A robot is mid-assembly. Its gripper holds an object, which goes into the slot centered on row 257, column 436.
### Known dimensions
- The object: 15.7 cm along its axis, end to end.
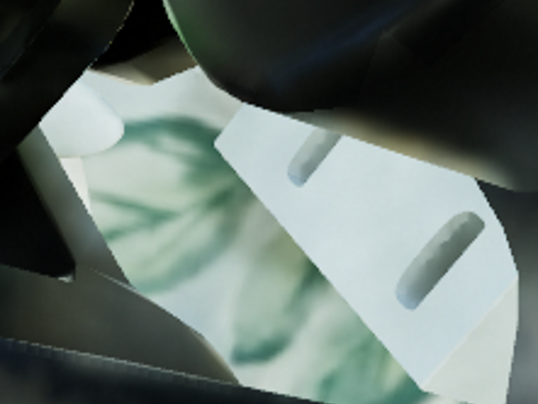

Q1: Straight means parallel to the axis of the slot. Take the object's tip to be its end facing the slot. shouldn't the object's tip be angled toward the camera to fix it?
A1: no

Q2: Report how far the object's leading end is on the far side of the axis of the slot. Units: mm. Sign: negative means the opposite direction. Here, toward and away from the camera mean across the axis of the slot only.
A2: 9.2
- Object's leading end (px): (120, 135)
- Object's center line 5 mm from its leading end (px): (81, 121)
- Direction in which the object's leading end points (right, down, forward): [0.88, 0.32, 0.35]
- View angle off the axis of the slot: 35 degrees
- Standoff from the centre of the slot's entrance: 48.4 mm
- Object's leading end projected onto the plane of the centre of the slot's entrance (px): (379, 238)
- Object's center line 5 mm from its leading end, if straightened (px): (87, 122)
